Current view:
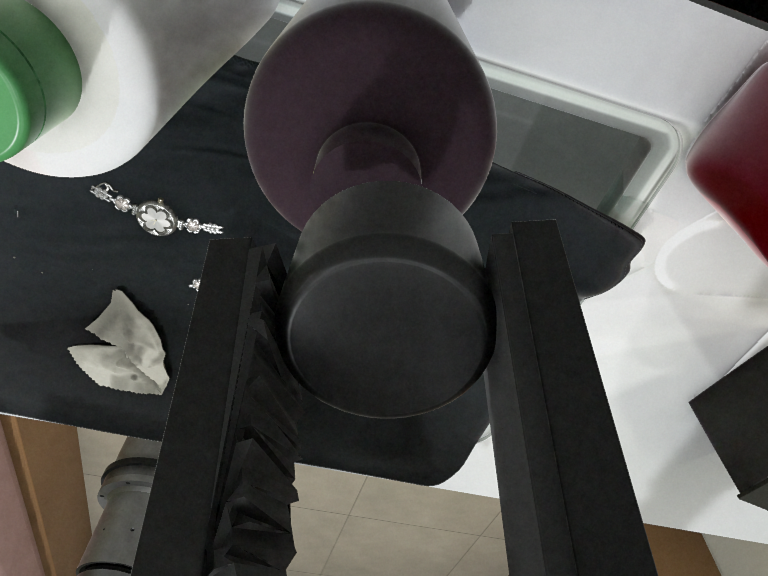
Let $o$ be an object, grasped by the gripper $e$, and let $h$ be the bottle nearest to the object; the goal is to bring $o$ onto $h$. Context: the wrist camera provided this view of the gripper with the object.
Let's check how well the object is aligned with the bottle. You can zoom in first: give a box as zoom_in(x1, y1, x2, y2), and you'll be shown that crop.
zoom_in(230, 10, 620, 400)
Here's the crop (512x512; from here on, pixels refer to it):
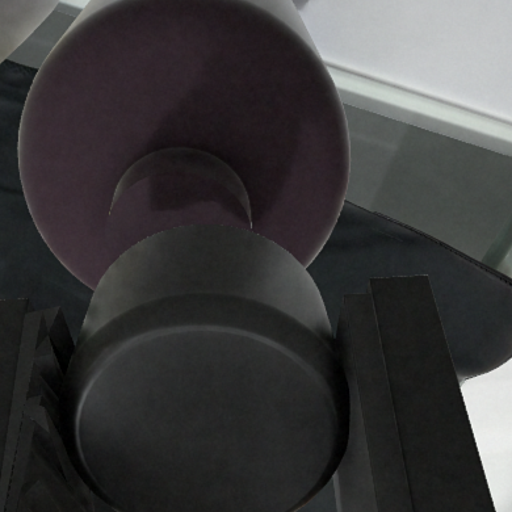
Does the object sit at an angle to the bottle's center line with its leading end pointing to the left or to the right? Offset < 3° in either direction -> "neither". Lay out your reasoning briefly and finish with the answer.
Leading end at (206,337)
20 mm back along its center line: (204,421)
If it were straight, that would be at (205,436)
The difference has a component of 1.5 px to the left
At about 8.47 px/mm, that's 1.5 / 8.47 = 0.2 mm
Its tail end leans asin(0.2 / 20) = 1° that way, so its leading end points to the right
Answer: neither
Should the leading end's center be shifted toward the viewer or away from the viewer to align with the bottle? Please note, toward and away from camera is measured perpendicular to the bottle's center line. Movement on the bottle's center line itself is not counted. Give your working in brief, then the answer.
Leading end at (206,337), bottle at (179,243)
Gap along the axis ≈ 28.8 mm
Pushed straight on, it lands at (208,241)
Its miss has a component of 3.3 px toward the viewer
Scale that way ≈ 5.1 px/mm
Offset = 3.3 / 5.1 = 0.6 mm
Answer: away
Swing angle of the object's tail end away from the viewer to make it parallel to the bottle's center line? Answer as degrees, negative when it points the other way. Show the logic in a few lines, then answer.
If it were straight, the object would be seen about 36° from end-on
It's seen about 30° from end-on
Its tail end leans 36 - 30 = 6° toward the viewer, so its leading end points away from the viewer
Answer: 6
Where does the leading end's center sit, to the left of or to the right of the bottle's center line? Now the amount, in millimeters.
5.1 mm right
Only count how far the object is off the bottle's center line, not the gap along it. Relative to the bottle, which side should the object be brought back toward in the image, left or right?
Left
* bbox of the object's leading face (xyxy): [87, 222, 327, 432]
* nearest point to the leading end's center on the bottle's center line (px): (170,339)
